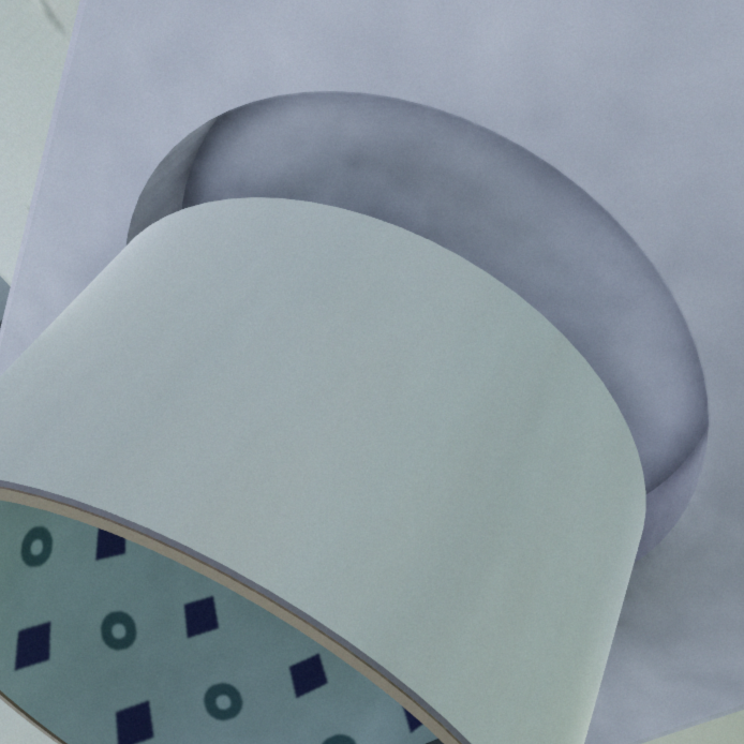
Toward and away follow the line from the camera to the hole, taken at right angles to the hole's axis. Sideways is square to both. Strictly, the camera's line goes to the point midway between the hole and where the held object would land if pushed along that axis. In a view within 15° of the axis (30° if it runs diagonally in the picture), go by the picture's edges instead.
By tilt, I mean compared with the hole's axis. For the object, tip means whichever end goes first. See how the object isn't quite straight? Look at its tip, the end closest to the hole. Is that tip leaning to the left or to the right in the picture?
Left
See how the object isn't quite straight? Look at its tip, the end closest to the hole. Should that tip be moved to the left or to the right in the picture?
Right
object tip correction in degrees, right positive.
2
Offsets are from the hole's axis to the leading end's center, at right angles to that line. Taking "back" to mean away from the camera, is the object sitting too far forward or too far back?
too far back
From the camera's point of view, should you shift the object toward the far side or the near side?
The near side
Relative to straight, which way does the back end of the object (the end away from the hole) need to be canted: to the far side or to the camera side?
Camera side
